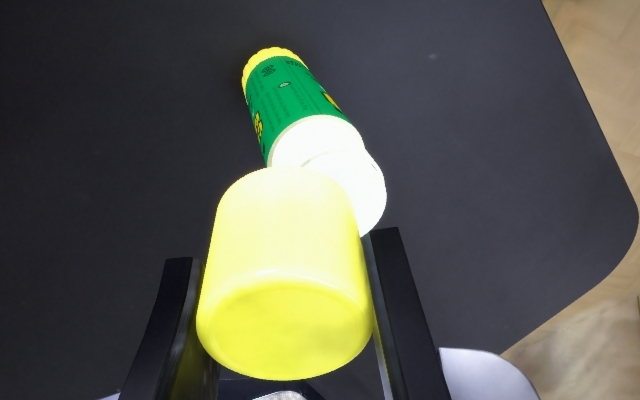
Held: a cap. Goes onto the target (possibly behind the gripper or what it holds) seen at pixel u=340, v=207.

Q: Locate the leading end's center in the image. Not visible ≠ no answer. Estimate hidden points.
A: (286, 223)
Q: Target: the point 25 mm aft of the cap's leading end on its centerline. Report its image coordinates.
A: (286, 315)
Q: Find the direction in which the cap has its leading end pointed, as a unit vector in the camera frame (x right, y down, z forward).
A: [-0.06, -0.61, 0.79]
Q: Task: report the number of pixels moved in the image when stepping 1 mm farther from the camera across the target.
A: 3.3
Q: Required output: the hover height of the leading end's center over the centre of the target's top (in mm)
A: 8.0 mm
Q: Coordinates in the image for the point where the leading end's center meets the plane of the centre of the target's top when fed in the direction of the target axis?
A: (281, 204)
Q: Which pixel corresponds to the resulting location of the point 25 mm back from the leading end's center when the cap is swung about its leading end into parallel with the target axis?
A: (311, 302)
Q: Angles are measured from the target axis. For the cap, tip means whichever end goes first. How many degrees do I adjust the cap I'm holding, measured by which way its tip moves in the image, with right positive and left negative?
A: -12°
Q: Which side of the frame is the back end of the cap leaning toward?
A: Left
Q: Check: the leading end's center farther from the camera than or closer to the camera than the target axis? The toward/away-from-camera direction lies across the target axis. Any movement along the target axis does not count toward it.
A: Closer
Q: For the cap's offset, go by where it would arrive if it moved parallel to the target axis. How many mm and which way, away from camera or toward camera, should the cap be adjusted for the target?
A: 7.4 mm away from the camera.
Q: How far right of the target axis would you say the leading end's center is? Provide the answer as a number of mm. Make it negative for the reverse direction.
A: -13.0
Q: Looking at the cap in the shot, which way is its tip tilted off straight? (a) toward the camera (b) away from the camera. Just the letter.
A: a
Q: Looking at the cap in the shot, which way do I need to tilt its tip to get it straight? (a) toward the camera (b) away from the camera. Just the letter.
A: b
